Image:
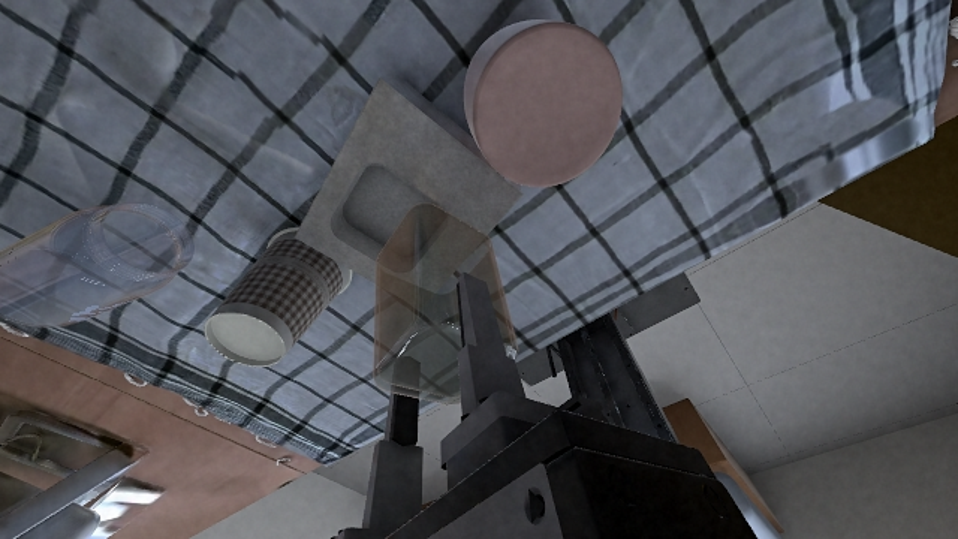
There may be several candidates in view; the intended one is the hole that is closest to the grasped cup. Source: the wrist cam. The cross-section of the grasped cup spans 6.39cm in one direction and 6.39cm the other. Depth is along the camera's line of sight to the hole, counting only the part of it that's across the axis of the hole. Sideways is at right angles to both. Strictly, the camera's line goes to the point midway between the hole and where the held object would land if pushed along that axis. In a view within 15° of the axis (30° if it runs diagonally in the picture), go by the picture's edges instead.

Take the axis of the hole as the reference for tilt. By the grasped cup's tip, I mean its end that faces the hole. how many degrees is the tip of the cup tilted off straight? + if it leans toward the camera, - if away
+2°
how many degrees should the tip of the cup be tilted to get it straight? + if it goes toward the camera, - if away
-2°
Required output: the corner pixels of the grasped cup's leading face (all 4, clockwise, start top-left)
(418, 194), (499, 241), (447, 299), (369, 267)
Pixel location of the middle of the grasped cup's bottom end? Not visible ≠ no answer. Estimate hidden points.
(434, 254)
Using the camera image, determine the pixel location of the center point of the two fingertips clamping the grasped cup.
(436, 326)
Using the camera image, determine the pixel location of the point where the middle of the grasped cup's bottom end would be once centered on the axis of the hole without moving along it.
(385, 229)
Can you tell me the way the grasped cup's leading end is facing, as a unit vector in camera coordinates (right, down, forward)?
[-0.17, -0.62, 0.76]
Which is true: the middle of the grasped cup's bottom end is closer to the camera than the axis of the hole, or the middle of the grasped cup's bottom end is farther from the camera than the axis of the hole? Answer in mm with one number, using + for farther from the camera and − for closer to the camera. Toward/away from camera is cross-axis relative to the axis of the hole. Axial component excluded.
3.6
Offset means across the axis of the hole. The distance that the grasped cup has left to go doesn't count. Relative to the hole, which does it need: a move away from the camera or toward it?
toward
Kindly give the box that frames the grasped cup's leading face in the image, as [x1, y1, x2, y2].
[369, 194, 499, 299]
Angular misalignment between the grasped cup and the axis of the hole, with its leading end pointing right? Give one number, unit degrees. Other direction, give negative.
-12
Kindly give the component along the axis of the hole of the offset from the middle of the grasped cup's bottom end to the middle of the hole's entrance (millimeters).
9.5
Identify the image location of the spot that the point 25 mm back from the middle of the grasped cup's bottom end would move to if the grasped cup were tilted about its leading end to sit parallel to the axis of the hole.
(430, 274)
